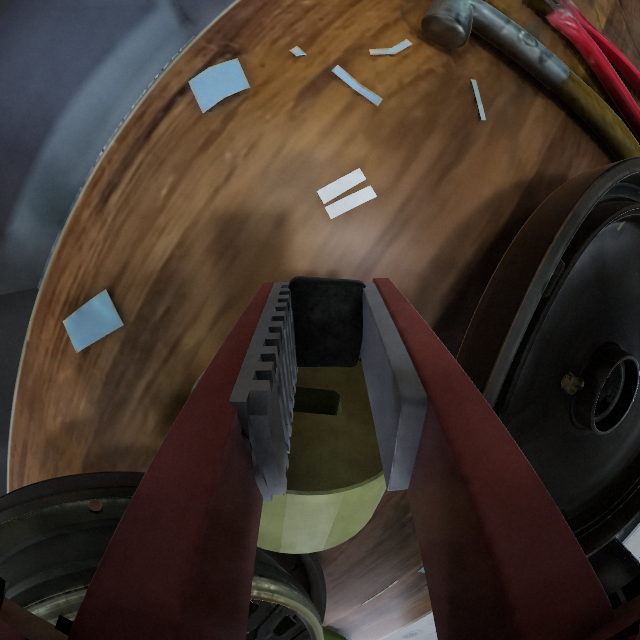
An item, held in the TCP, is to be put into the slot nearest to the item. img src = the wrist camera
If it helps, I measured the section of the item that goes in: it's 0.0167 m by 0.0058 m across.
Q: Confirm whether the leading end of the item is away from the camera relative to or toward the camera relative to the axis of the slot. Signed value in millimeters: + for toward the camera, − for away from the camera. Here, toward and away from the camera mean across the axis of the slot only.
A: 2.8

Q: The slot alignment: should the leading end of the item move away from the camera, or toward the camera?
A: away

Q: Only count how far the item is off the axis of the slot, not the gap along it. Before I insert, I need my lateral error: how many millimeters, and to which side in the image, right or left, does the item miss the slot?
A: 4.4 mm, right
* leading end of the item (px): [325, 365]
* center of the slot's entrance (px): [302, 399]
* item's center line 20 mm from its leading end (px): [329, 285]
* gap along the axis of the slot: 13.8 mm
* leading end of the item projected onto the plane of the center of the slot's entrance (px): [317, 408]
